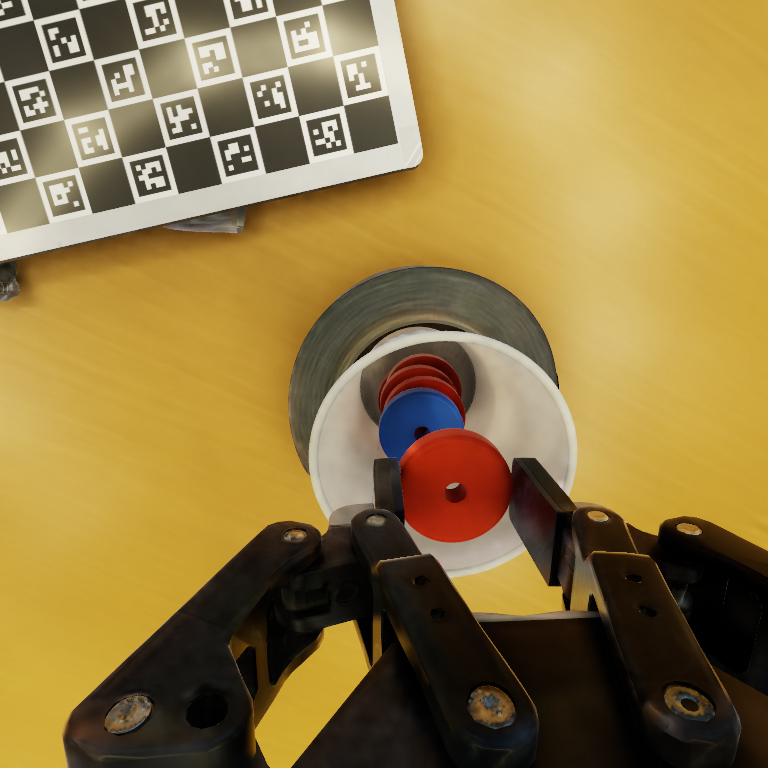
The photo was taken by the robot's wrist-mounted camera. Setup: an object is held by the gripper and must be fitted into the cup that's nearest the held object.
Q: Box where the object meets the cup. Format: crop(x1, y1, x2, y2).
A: crop(290, 200, 750, 660)
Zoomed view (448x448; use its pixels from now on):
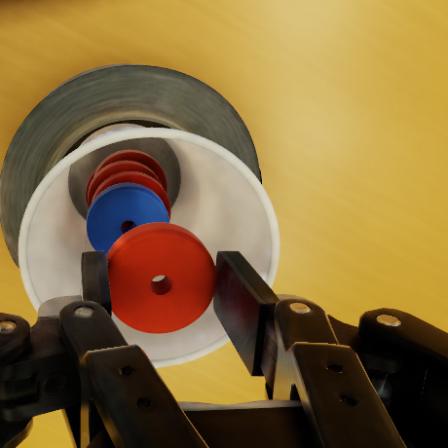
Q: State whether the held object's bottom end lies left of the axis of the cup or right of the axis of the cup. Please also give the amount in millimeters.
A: Right, 0.5 mm
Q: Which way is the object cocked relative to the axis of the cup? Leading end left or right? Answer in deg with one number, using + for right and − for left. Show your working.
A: Leading end at (156, 271)
10 mm back along its center line: (161, 285)
If it were straight, that would be at (160, 285)
The difference has a component of 0.3 px right
At about 3.11 px/mm, that's 0.3 / 3.11 = 0.1 mm
Its tail end leans asin(0.1 / 10) = 1° that way, so its leading end points left
Final answer: -1
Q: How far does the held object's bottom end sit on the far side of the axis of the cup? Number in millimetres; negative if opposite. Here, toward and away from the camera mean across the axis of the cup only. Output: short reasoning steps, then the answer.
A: Leading end at (156, 271), cup at (149, 257)
Gap along the axis ≈ 2.5 mm
Pushed straight in, it lands at (155, 268)
Its miss has a component of 12.2 px farther from the camera
Scale that way ≈ 2.67 px/mm
Offset = 12.2 / 2.67 = 4.6 mm
Final answer: 4.6
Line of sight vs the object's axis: 27°
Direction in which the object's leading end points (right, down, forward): [-0.04, -0.26, 0.96]
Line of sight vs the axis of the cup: 25°
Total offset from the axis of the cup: 4.6 mm
